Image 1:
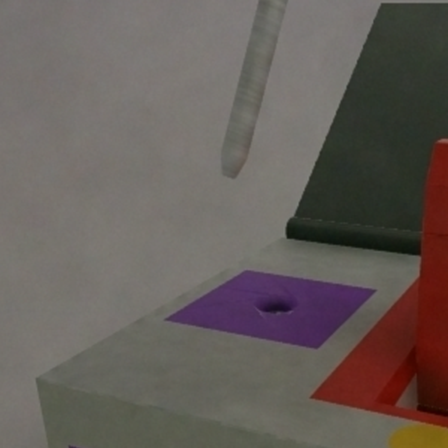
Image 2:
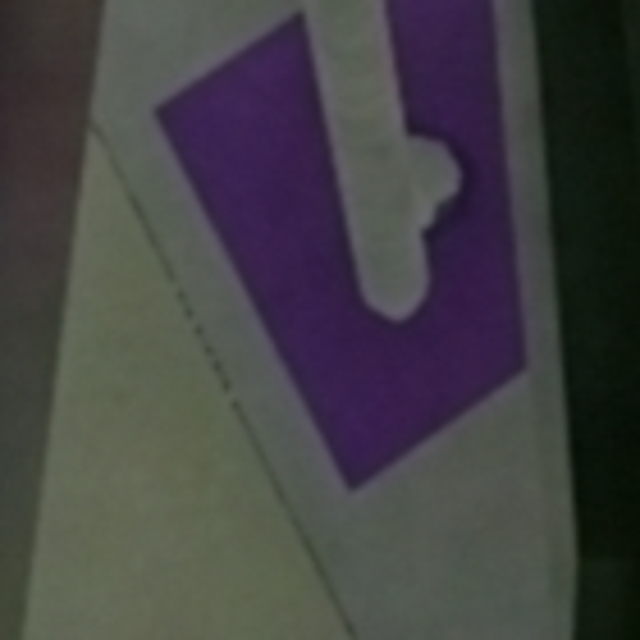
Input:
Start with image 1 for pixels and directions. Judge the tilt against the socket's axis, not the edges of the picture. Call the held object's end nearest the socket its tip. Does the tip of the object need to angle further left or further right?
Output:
Further right

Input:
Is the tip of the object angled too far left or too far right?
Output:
Too far left

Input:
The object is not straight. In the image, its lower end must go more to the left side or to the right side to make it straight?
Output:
right

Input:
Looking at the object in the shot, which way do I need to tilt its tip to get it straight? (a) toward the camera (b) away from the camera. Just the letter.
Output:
b

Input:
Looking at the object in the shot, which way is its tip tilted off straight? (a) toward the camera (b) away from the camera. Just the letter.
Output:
a

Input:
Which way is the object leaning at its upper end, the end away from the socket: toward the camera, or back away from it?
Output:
Back away from it

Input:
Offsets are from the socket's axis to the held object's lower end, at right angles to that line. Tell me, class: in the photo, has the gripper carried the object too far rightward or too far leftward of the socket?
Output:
It has carried it too far leftward.

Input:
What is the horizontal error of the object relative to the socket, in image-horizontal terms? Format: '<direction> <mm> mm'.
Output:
left 9 mm

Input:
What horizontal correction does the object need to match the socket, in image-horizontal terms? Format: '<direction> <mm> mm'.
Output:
right 9 mm

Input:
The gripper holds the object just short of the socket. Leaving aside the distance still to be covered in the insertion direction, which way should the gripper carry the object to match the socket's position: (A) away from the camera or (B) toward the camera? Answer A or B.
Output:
A
